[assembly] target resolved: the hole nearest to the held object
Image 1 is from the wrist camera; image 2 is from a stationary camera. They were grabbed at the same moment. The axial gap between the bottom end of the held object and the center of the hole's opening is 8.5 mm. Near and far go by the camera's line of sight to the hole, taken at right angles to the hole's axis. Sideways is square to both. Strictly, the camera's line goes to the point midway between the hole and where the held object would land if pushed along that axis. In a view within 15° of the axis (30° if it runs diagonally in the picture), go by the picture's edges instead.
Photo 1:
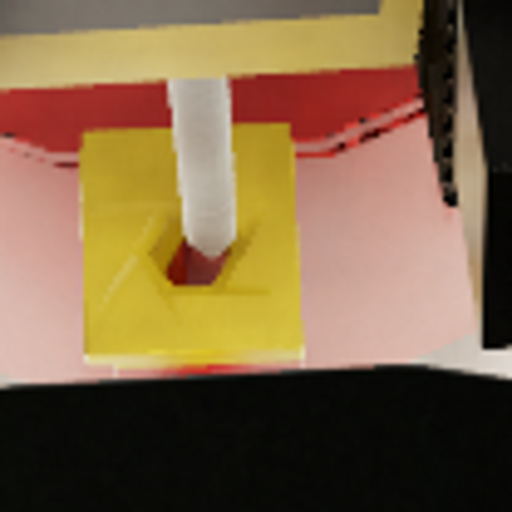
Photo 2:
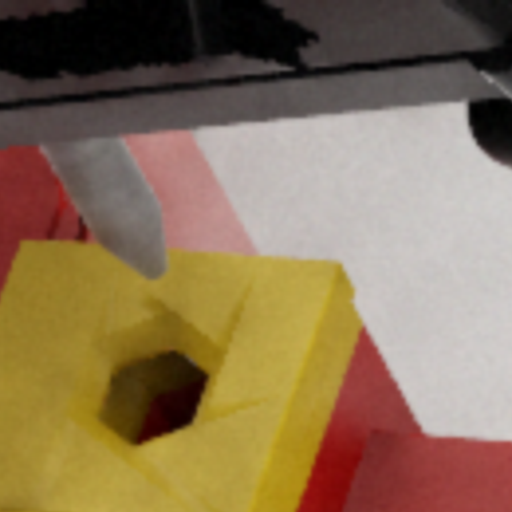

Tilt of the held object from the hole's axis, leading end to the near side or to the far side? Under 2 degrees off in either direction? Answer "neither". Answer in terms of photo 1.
neither
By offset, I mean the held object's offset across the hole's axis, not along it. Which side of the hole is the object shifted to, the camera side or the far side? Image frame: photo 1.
The camera side, 3.2 mm.
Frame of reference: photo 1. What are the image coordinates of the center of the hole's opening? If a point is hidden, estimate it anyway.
[189, 247]
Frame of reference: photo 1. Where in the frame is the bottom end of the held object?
[212, 249]
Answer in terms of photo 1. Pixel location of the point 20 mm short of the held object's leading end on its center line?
[204, 161]
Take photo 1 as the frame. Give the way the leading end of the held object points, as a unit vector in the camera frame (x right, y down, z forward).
[0.05, 0.37, 0.93]
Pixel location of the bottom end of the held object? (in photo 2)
[156, 271]
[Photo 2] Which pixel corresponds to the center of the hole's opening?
[145, 383]
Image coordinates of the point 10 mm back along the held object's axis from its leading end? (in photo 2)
[95, 166]
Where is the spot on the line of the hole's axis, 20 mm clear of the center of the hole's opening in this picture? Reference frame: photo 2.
[21, 175]
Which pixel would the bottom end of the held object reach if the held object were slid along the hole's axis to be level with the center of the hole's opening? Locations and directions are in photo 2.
[207, 358]
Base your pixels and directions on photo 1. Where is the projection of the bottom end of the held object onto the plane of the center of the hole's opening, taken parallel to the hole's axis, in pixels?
[214, 282]
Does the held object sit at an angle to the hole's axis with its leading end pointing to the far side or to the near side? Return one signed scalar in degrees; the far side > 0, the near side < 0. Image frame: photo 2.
0
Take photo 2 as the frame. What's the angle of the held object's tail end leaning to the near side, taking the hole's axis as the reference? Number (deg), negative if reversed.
0
